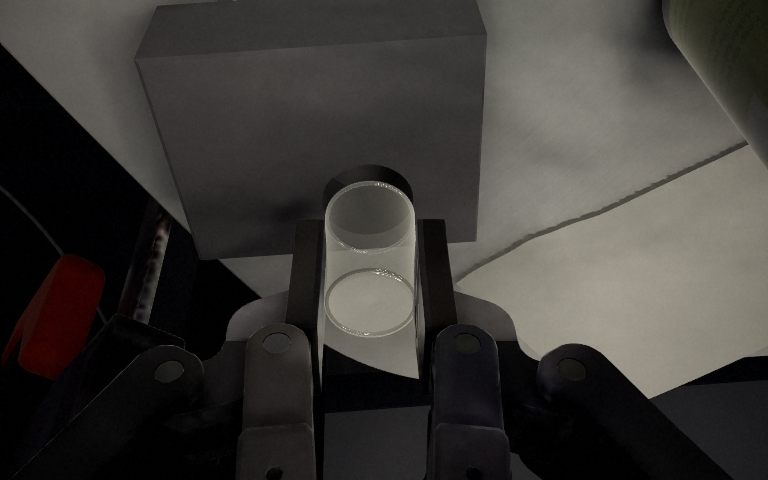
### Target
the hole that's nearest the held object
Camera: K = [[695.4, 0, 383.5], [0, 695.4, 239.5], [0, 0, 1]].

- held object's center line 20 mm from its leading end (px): (370,266)

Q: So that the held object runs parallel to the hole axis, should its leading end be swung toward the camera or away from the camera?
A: toward

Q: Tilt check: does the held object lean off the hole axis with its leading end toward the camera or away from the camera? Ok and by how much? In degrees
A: 5° away
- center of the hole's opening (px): (367,200)
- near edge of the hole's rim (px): (366,164)
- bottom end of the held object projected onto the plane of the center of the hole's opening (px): (369,201)
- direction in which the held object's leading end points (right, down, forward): [-0.03, -0.62, 0.78]
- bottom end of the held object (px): (370,218)
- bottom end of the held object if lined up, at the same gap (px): (368,217)
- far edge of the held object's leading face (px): (371,252)

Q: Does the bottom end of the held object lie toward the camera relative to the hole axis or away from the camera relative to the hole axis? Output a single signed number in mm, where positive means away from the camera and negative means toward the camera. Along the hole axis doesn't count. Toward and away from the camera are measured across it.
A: 0.4
